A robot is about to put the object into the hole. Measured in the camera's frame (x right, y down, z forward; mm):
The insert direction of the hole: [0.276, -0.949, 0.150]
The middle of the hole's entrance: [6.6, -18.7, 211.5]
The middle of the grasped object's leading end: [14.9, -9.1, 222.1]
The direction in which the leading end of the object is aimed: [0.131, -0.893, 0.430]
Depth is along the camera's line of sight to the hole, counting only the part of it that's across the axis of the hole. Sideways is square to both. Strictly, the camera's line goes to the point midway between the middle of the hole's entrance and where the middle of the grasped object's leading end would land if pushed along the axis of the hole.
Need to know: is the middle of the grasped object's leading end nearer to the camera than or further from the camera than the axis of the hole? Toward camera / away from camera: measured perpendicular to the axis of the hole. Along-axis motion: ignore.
further
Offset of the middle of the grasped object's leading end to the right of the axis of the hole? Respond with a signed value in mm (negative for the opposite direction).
10
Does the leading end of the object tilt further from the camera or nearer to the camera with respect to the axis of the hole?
further
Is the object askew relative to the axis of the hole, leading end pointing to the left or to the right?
left
